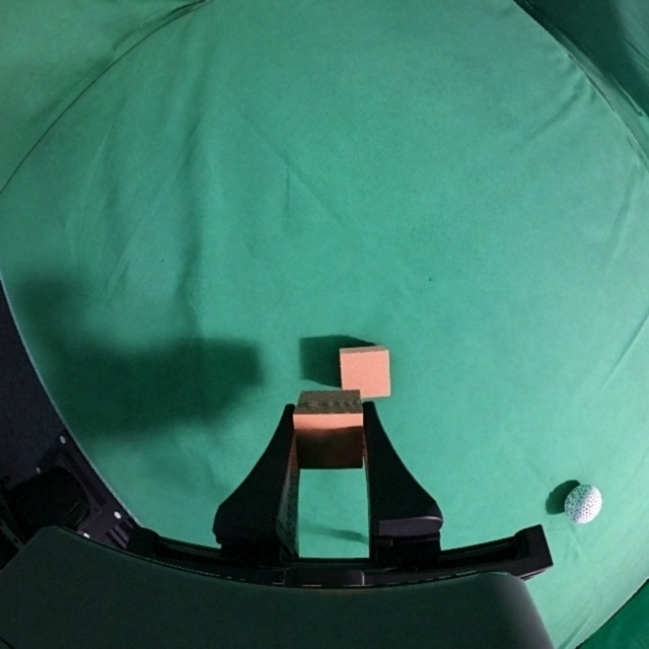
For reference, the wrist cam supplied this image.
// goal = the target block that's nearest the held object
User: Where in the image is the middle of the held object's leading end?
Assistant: x=331, y=415
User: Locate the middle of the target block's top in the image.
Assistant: x=365, y=375
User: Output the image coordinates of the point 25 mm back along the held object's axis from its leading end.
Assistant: x=329, y=438
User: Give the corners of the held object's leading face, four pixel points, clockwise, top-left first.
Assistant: x=301, y=390, x=359, y=389, x=360, y=438, x=304, y=439
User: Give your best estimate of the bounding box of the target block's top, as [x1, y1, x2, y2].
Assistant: [339, 349, 390, 399]
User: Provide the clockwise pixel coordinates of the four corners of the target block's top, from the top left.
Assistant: x=339, y=353, x=388, y=349, x=390, y=396, x=342, y=399
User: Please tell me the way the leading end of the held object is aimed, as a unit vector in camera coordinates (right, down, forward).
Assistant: [0.06, -0.16, 0.99]
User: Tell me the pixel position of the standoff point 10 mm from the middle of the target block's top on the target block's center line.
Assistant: x=367, y=378
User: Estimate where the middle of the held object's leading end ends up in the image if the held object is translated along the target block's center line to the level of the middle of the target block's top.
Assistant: x=332, y=399
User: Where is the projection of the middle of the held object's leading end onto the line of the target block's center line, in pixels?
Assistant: x=371, y=387
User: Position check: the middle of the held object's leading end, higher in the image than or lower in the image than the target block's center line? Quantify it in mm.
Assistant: Lower, 15.6 mm
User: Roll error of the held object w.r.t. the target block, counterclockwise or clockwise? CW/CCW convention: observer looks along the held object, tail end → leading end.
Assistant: Clockwise
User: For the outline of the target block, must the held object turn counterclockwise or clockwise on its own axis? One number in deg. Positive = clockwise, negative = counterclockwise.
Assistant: -2
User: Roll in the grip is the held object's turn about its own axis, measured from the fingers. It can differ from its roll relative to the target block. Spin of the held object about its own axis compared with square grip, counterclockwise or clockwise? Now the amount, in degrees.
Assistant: Clockwise, 1°
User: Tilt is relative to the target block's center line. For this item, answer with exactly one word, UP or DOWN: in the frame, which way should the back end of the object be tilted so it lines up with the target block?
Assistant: UP
